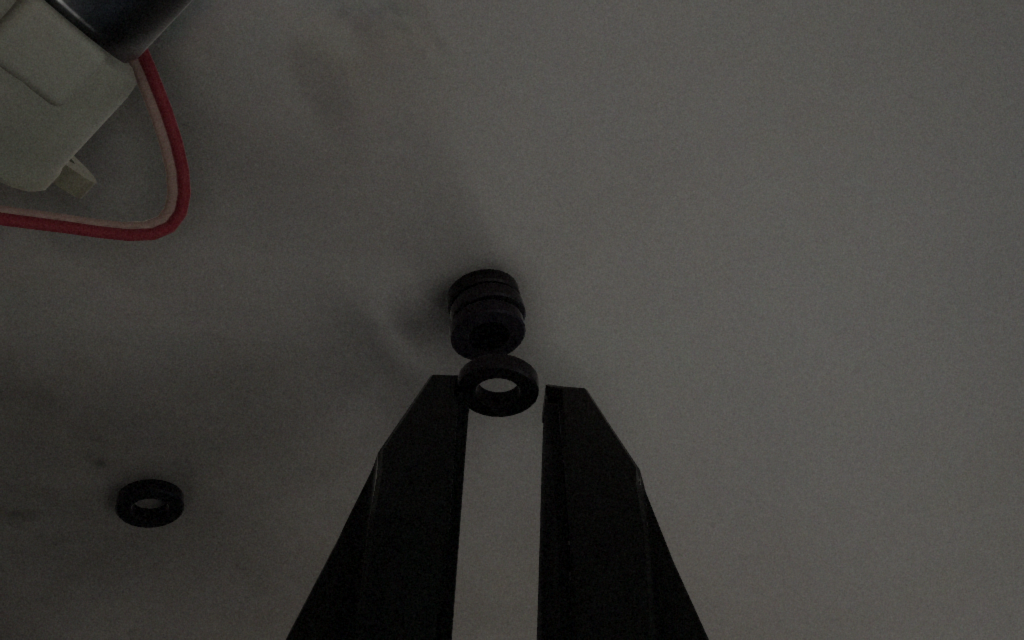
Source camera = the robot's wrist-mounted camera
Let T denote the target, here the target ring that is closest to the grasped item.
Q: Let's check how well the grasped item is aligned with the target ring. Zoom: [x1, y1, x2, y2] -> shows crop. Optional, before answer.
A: [390, 170, 620, 400]
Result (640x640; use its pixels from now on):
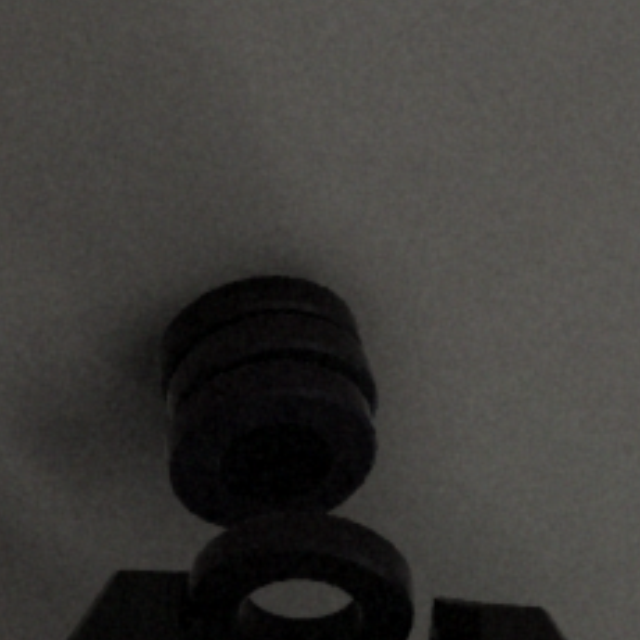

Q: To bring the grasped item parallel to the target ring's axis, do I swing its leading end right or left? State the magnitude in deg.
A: left, 11 deg

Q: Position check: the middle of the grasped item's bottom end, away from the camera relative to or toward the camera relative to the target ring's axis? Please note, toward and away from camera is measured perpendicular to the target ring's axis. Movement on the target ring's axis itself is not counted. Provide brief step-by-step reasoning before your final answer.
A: Leading end at (301, 581), target ring at (274, 465)
Gap along the axis ≈ 9.6 mm
Pushed straight on, it lands at (263, 416)
Its miss has a component of 49.6 px toward the camera
Scale that way ≈ 15.06 px/mm
Offset = 49.6 / 15.06 = 3.3 mm
Answer: toward
